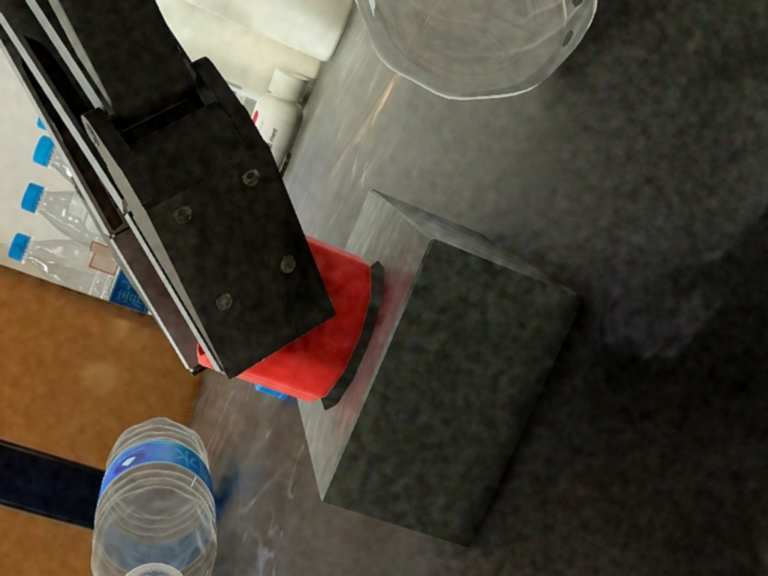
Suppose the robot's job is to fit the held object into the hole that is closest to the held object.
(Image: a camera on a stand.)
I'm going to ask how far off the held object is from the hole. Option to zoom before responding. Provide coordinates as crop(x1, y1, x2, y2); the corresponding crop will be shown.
crop(160, 200, 470, 510)
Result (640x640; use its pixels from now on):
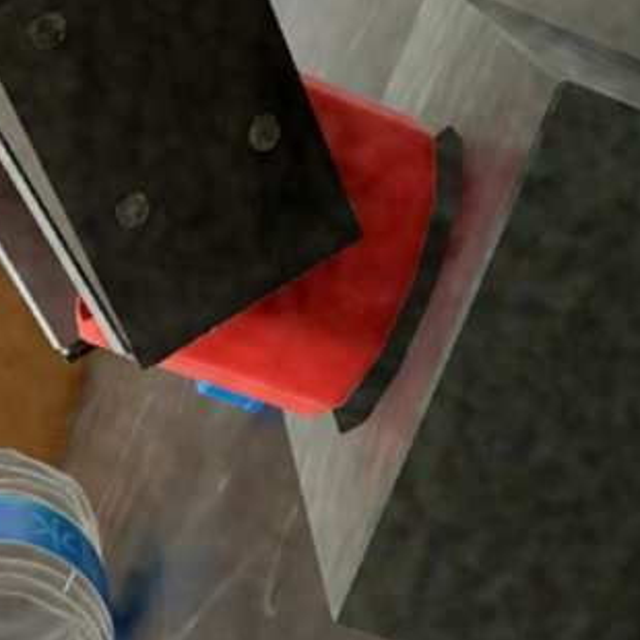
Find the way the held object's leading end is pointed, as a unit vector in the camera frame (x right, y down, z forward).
[0.89, 0.34, 0.31]
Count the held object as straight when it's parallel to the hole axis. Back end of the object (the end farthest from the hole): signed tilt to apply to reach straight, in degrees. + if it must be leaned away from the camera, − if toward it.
4°
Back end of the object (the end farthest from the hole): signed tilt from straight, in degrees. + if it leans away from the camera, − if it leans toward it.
-4°
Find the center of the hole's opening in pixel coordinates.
(395, 278)
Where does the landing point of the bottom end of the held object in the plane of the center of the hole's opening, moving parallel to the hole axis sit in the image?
(395, 278)
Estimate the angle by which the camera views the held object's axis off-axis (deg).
74
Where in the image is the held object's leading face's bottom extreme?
(316, 419)
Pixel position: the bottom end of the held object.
(370, 269)
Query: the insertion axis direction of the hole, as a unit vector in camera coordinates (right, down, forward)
[0.91, 0.35, 0.24]
